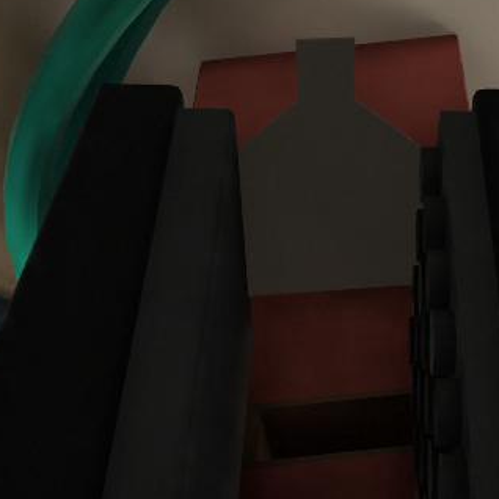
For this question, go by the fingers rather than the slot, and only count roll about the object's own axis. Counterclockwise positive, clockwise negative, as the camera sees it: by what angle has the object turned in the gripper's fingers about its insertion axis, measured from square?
6°
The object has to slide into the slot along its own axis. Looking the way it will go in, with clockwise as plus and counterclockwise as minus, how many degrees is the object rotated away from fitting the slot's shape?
-5°
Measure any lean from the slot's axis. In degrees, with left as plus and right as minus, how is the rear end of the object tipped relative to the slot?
-8°
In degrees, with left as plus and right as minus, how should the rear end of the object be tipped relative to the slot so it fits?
+8°
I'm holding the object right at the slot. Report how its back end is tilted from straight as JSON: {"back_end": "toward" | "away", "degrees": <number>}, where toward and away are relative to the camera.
{"back_end": "toward", "degrees": 2}
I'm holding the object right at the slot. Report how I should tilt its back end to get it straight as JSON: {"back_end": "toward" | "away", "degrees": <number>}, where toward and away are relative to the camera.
{"back_end": "away", "degrees": 2}
